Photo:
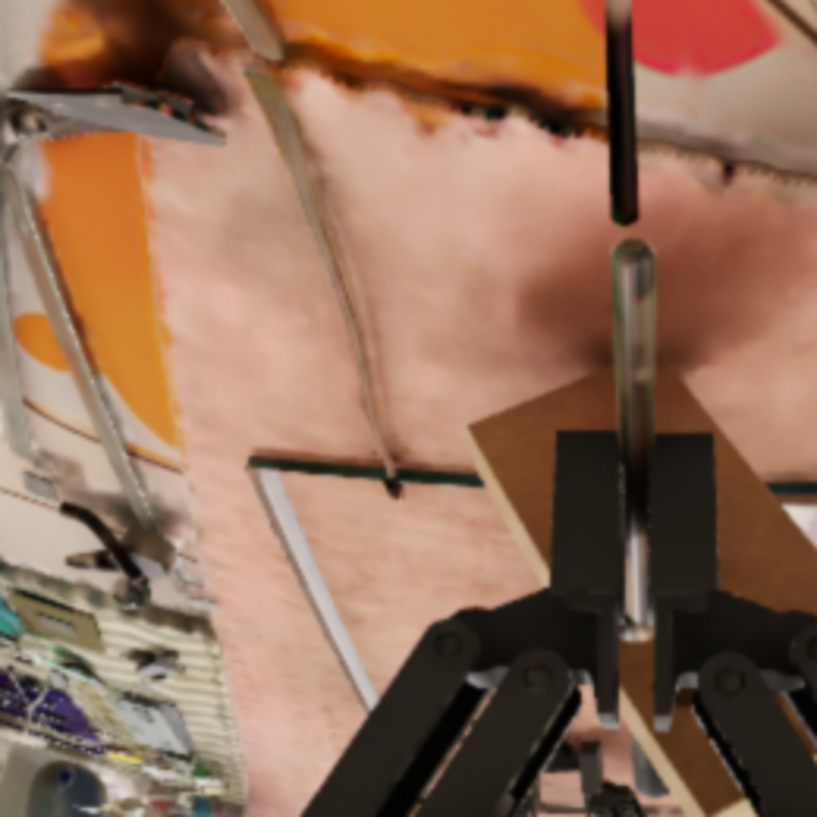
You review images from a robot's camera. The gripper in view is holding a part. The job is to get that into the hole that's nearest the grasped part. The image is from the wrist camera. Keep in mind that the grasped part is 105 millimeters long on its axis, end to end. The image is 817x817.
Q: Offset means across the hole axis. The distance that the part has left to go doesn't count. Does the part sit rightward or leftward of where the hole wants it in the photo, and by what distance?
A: Leftward, 7.7 mm

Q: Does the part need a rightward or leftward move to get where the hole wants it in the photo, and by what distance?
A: Rightward, 7.7 mm

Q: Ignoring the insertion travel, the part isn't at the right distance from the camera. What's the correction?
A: Move it farther from the camera.

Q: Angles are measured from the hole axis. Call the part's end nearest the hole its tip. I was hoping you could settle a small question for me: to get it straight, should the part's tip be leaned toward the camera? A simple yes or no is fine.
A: No

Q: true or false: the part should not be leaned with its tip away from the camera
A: false
